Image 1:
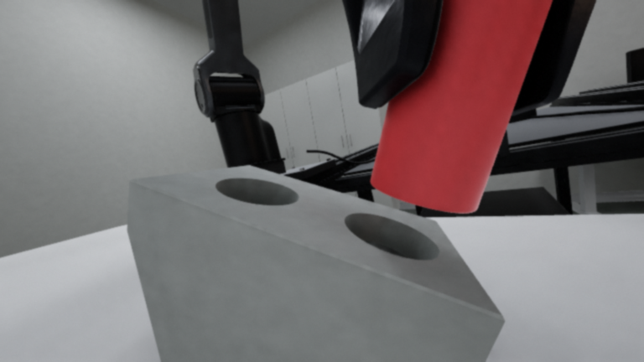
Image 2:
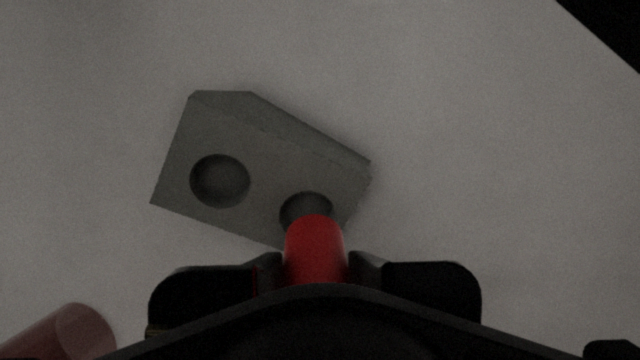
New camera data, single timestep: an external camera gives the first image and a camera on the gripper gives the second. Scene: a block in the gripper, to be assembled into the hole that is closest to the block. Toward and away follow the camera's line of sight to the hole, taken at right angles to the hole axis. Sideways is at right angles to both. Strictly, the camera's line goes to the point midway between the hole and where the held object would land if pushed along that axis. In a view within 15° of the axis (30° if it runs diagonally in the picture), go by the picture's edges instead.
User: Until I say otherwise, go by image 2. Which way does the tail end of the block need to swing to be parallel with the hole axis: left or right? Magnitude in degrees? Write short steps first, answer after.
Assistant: Leading end at (314, 238)
30 mm back along its center line: (315, 279)
If it were straight, that would be at (320, 278)
The difference has a component of 4.7 px left
At about 2.43 px/mm, that's 4.7 / 2.43 = 1.9 mm
Its tail end leans asin(1.9 / 30) = 4° that way, so its leading end points right
=> 4° right
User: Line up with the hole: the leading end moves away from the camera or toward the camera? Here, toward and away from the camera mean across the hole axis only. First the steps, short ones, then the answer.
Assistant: Image 2: leading end at (314, 238), hole at (307, 216)
Image 1: leading end at (418, 194), hole at (389, 232)
Let g be the gap along the axis, d the offset away from image 2's camera, and s the offset to the right in image 2
s ≈ 1.9 mm
In image 2 it looks 10.9 mm out along the axis: 0.5 g + 0.87 d - 0.01 s = 10.9
In image 1 it looks 13.0 mm out along the axis: 0.94 g - 0.26 d + 0.21 s = 13.0
Solving: g = 14.6 mm, d = 4.2 mm
=> toward
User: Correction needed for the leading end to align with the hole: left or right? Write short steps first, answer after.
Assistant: Leading end at (314, 238), hole at (307, 216)
Gap along the axis ≈ 14.5 mm
Pushed straight in, it lands at (311, 223)
Its miss has a component of 3.7 px right
Scale that way ≈ 1.93 px/mm
Offset = 3.7 / 1.93 = 1.9 mm
=> left
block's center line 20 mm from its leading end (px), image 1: (439, 122)
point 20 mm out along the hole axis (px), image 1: (409, 170)
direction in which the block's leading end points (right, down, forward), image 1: [-0.17, 0.96, 0.24]
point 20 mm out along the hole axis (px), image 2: (309, 237)
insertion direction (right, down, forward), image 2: [-0.10, -0.41, 0.91]
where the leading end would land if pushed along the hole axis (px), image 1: (403, 239)
